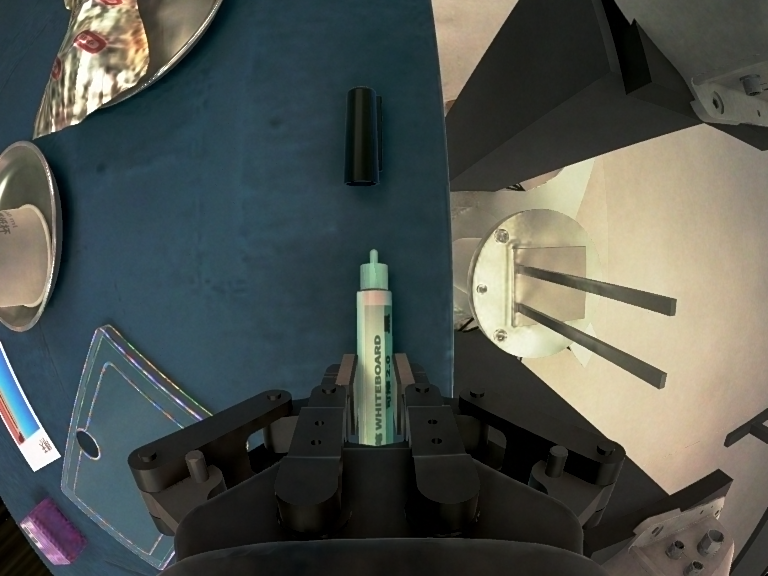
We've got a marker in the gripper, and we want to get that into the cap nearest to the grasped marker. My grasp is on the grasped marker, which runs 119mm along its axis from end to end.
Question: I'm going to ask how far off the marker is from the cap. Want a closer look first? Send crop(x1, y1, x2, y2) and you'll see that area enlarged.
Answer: crop(280, 120, 530, 370)
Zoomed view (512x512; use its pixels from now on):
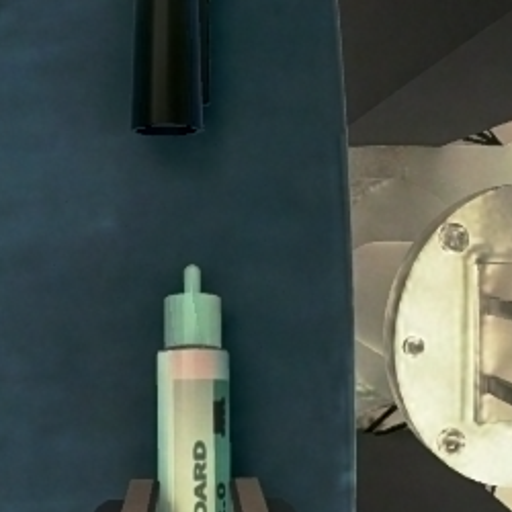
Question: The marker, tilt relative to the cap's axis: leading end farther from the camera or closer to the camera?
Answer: Farther
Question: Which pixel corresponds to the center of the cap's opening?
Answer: [166, 131]
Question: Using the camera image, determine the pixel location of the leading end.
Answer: [192, 264]
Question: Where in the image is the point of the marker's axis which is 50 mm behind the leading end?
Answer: [194, 486]
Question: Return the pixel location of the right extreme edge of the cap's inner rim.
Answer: [198, 130]
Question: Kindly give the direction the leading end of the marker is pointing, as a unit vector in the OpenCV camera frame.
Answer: [-0.01, -0.99, 0.12]
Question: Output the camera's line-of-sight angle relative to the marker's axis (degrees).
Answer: 76°
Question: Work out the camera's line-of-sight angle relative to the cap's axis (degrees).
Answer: 81°
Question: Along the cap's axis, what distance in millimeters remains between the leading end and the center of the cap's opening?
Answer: 30.2 mm
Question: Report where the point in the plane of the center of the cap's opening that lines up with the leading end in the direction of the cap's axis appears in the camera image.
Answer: [190, 133]
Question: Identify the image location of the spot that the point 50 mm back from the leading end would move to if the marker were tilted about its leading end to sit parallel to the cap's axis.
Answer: [195, 474]
